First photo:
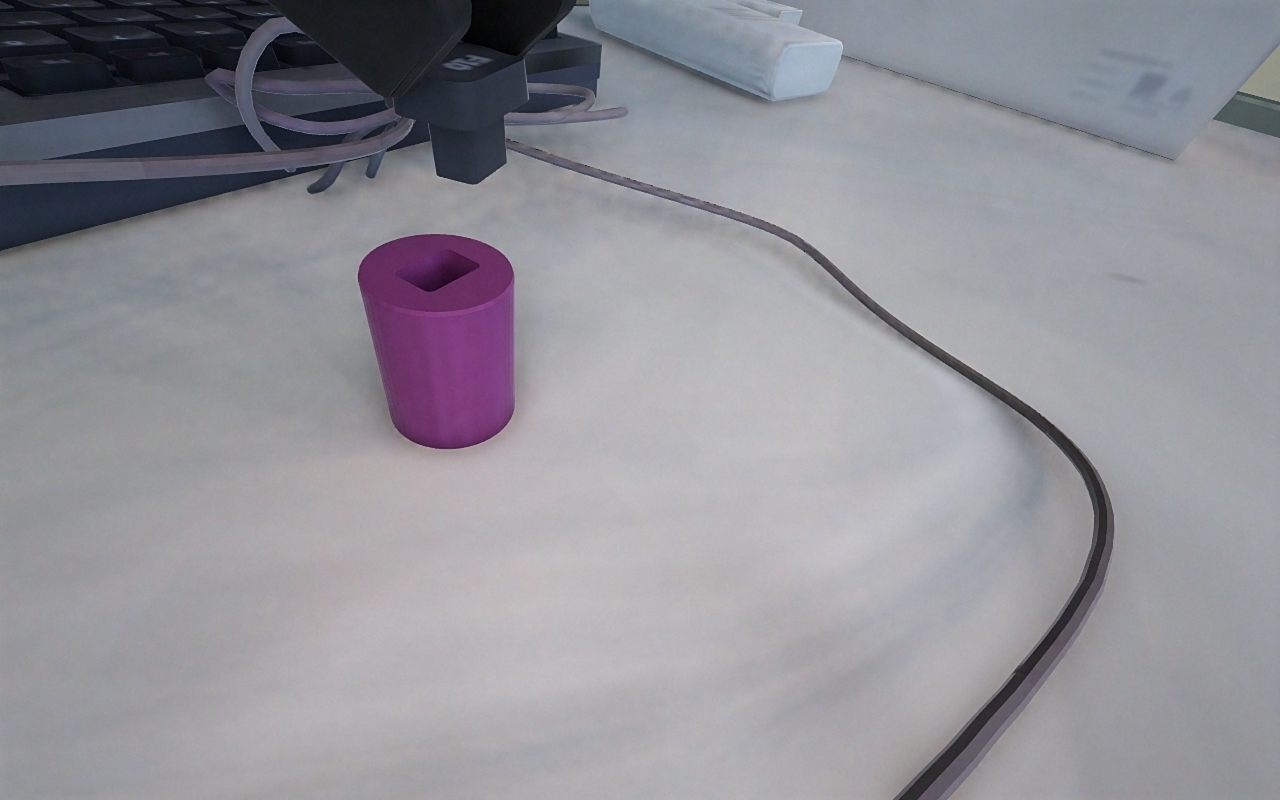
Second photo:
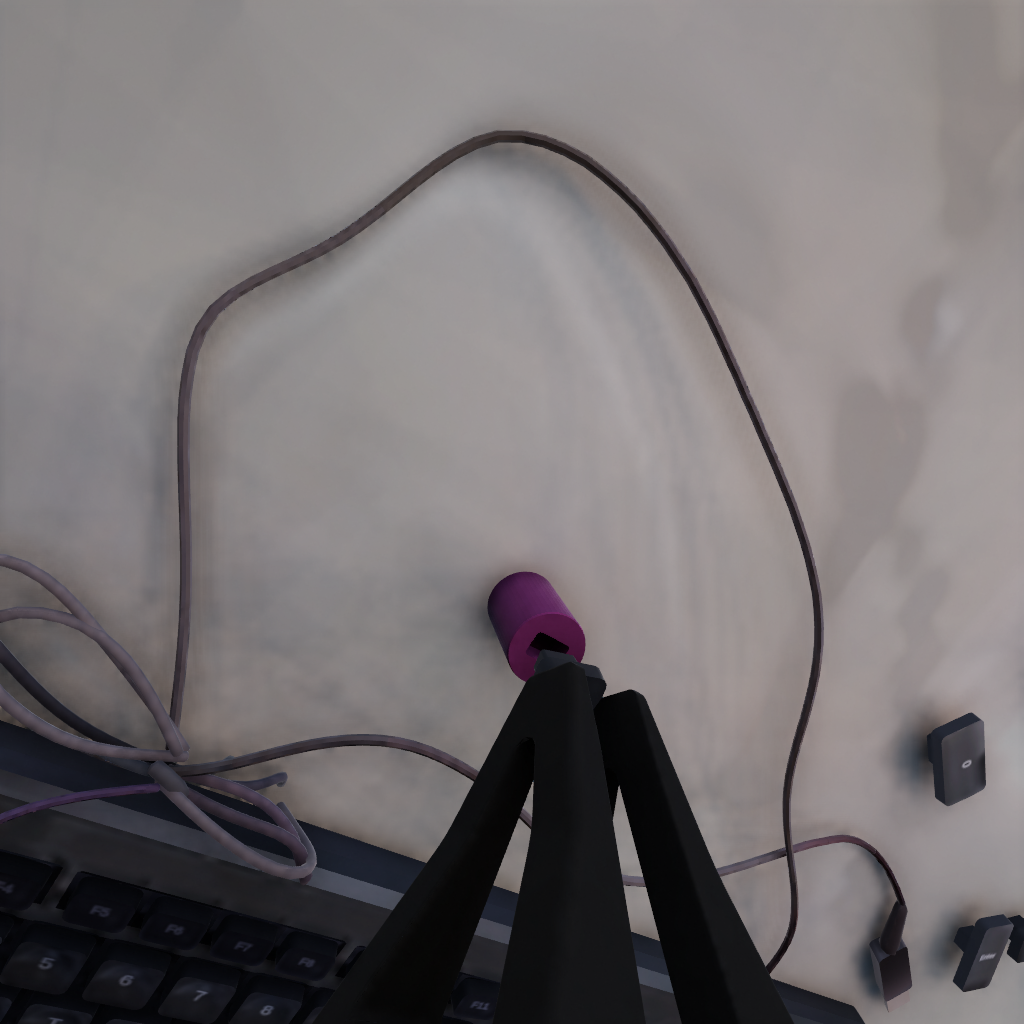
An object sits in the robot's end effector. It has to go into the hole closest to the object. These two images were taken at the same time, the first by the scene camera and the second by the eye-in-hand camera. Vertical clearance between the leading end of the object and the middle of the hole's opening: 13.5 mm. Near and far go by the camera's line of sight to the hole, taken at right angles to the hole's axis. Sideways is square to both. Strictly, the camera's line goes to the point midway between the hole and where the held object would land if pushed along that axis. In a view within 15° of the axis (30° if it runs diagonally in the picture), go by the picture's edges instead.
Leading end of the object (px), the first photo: (473, 167)
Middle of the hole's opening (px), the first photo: (438, 269)
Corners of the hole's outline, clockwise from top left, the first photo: (391, 273), (447, 247), (482, 265), (429, 293)
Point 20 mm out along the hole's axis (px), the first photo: (420, 111)
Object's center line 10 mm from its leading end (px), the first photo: (462, 76)
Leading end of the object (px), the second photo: (554, 662)
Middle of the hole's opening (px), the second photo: (547, 650)
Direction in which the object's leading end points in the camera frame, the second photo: [-0.24, -0.34, 0.91]
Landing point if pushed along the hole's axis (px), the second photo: (538, 633)
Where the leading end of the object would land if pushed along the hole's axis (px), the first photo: (478, 264)

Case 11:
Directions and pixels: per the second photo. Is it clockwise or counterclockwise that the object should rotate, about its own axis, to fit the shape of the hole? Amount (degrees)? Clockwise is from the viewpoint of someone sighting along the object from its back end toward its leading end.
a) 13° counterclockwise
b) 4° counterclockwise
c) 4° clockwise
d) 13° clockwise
d

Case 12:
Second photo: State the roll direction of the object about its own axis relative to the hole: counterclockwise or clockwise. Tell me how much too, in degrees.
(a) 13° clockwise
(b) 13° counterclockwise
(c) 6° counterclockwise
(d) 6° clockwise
b

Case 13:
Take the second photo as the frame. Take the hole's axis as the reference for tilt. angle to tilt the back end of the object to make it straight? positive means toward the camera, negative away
+3°

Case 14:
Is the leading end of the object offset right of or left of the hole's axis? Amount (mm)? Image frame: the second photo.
Left, 0.1 mm

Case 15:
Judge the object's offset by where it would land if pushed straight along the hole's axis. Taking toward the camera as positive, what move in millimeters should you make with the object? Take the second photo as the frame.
-5.5 mm

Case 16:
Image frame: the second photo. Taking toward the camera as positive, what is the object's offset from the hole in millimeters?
5.5 mm
